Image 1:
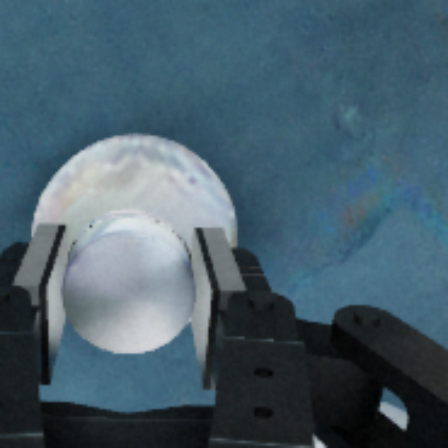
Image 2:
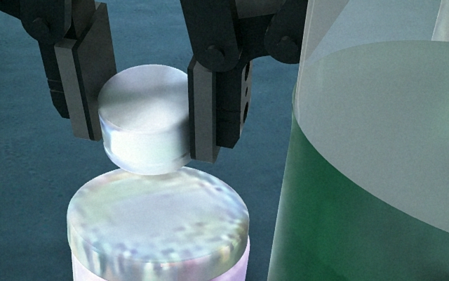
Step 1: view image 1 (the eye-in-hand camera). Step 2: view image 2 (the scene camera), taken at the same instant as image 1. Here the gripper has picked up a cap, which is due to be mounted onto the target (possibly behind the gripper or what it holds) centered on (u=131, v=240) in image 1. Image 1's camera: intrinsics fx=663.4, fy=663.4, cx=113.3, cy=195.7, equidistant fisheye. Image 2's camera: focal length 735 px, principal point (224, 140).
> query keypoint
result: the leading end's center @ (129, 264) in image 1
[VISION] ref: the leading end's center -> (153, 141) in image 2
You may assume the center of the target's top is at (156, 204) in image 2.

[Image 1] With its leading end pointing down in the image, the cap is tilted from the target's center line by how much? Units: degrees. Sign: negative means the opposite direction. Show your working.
Leading end at (129, 264)
10 mm back along its center line: (128, 281)
If it were straight, that would be at (129, 269)
The difference has a component of 12.1 px down in the image
At about 4.27 px/mm, that's 12.1 / 4.27 = 2.8 mm
Its back end leans asin(2.8 / 10) = 16° that way, so its leading end points up in the image
Final answer: -16
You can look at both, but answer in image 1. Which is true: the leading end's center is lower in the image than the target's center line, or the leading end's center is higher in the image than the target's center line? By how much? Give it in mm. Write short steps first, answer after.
Leading end at (129, 264), target at (131, 240)
Gap along the axis ≈ 25.5 mm
Pushed straight on, it lands at (129, 255)
Its miss has a component of 14.7 px down in the image
Scale that way ≈ 3.5 px/mm
Offset = 14.7 / 3.5 = 4.2 mm
Final answer: Lower, 4.2 mm
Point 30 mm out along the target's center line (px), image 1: (131, 249)
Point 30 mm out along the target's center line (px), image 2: (159, 122)
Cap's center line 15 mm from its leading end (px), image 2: (149, 104)
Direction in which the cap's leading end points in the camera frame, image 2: [0.00, 0.72, 0.69]
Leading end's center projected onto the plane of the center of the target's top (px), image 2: (151, 210)
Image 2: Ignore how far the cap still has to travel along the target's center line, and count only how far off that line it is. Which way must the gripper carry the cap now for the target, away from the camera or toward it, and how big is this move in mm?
Away from the camera, 3.9 mm.
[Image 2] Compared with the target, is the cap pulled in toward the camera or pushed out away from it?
Pulled in
